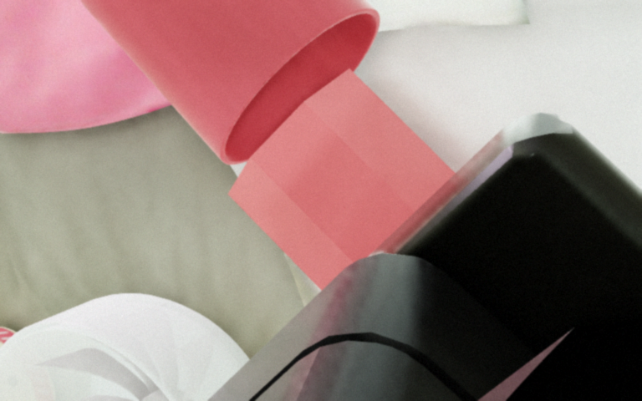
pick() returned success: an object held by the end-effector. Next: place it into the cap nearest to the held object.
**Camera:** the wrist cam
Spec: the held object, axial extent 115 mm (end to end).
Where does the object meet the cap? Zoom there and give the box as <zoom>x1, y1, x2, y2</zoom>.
<zoom>90, 0, 410, 320</zoom>
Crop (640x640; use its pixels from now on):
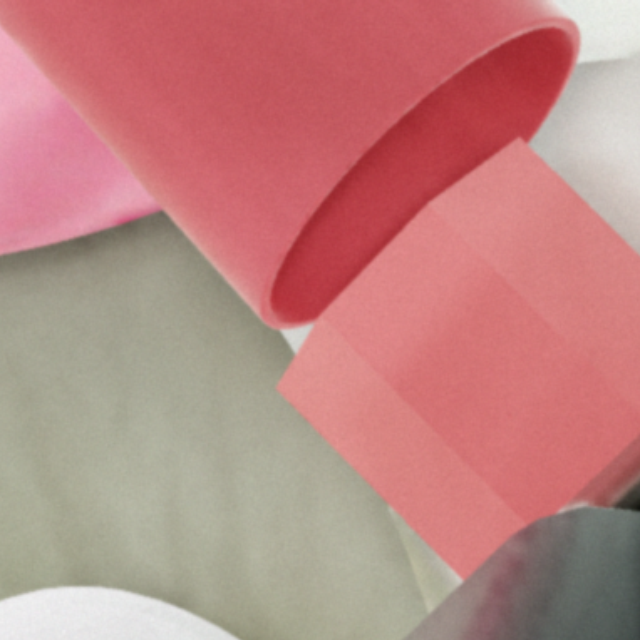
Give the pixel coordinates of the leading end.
(408, 267)
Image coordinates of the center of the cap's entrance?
(425, 182)
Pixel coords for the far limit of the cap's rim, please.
(456, 220)
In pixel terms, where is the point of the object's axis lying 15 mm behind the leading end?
(543, 403)
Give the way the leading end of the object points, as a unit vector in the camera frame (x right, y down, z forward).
[-0.70, -0.71, 0.08]
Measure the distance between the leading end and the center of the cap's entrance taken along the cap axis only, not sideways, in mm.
4 mm
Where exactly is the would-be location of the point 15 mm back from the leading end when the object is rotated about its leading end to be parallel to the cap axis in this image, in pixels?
(539, 405)
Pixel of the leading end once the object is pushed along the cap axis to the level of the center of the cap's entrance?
(372, 229)
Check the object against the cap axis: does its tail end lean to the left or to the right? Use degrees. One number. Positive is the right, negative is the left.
1
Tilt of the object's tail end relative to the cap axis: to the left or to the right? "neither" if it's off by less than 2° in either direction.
neither
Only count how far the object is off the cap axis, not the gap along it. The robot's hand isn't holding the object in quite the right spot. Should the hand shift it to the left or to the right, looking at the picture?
It should shift it to the right.
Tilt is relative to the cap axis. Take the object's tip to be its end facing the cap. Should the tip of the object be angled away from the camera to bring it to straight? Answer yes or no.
yes
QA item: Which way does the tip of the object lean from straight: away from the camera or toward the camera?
The tip leans 4° toward the camera.
